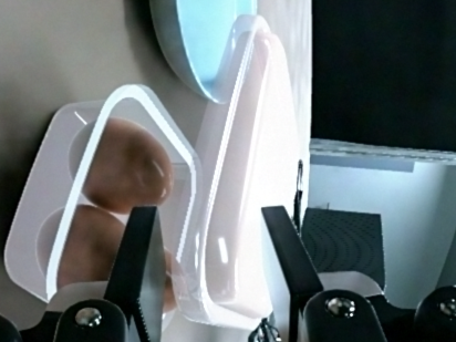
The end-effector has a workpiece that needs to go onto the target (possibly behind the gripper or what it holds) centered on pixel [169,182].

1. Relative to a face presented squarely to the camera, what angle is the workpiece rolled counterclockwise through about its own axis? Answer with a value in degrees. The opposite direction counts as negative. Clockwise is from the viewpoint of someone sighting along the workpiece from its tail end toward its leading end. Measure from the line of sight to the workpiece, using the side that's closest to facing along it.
-23
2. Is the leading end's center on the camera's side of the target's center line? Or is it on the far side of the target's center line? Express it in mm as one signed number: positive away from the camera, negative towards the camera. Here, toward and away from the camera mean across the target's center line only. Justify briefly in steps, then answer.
Leading end at (246, 189), target at (169, 182)
Gap along the axis ≈ 33.4 mm
Pushed straight on, it lands at (166, 180)
Its miss has a component of 3.0 px towards the camera
Scale that way ≈ 1.11 px/mm
Offset = 3.0 / 1.11 = 2.7 mm
=> -2.7
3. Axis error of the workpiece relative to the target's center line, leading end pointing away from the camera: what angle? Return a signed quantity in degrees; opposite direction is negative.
0
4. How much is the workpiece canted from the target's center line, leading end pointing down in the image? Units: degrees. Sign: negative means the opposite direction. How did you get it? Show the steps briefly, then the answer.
Leading end at (246, 189)
10 mm back along its center line: (273, 192)
If it were straight, that would be at (273, 192)
The difference has a component of 0.5 px up in the image
At about 2.75 px/mm, that's 0.5 / 2.75 = 0.2 mm
Its tail end leans asin(0.2 / 10) = 1° that way, so its leading end points down in the image
=> 1
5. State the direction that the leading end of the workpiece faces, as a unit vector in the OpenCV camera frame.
[-0.96, -0.06, 0.26]
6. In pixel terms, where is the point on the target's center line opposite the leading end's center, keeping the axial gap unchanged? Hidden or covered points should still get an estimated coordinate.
(248, 191)
